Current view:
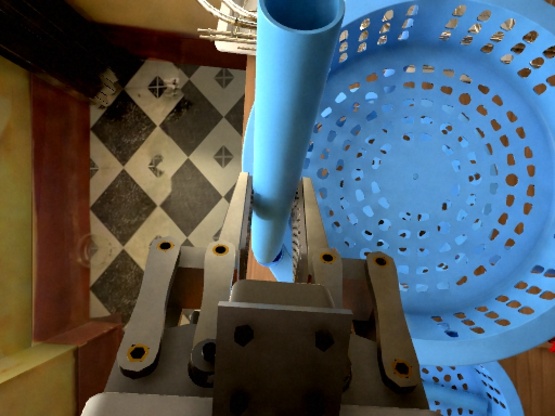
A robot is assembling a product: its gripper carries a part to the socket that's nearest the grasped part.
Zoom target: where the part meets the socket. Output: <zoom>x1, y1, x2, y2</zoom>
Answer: <zoom>210, 190, 320, 300</zoom>
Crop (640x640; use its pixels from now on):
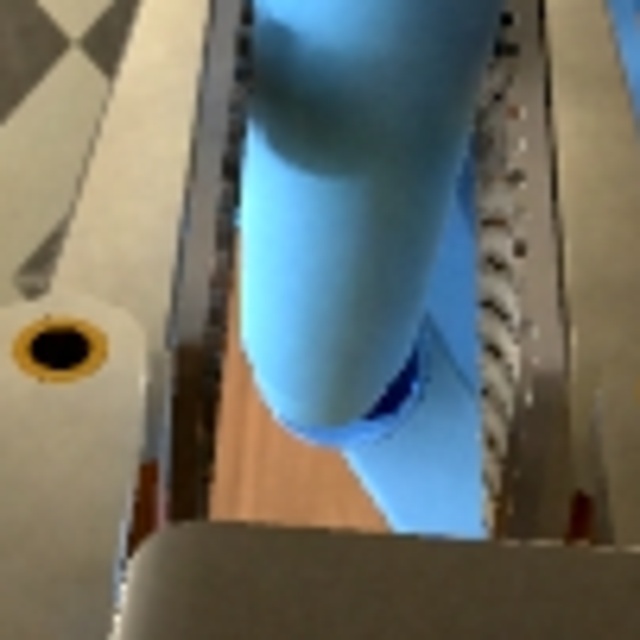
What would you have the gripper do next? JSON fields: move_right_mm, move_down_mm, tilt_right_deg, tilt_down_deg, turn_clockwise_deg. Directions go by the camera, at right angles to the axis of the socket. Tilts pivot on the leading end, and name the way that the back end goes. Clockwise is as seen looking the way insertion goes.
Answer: {"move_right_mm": 2.2, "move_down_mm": -0.3, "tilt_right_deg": -9, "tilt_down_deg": 20, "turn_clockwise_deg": 0}
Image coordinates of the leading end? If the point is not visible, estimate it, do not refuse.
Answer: [322, 365]
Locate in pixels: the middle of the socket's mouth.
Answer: [343, 361]
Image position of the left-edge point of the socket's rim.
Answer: [268, 360]
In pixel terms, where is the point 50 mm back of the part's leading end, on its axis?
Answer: [341, 233]
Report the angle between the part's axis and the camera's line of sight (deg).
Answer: 17°
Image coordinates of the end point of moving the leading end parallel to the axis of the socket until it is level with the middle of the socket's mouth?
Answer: [326, 363]
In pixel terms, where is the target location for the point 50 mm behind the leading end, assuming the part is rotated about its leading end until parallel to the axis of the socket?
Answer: [266, 391]
